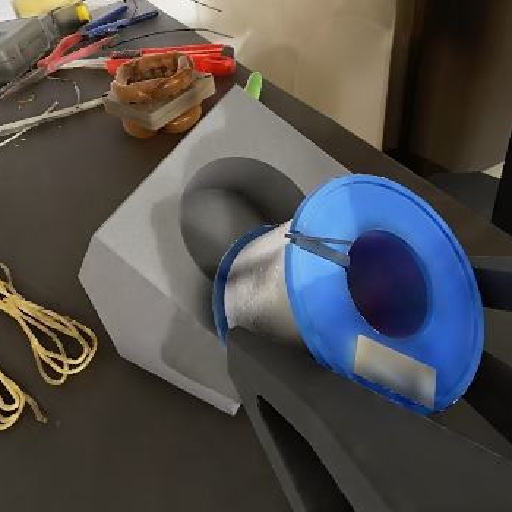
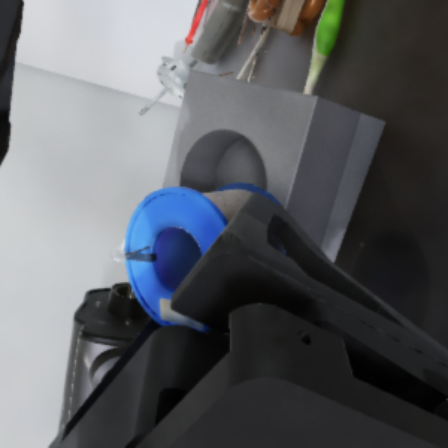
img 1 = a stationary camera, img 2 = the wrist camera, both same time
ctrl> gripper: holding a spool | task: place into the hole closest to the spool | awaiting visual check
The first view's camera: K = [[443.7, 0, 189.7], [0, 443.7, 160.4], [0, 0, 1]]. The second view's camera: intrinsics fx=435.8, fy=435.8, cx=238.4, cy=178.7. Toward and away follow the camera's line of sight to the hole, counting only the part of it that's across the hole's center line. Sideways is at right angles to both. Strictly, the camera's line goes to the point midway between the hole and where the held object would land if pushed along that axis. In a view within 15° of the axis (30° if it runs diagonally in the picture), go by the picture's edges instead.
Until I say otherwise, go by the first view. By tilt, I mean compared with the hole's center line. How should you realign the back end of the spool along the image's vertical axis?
Tilt it up
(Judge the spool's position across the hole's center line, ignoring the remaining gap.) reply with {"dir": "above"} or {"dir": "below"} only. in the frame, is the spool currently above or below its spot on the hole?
{"dir": "below"}
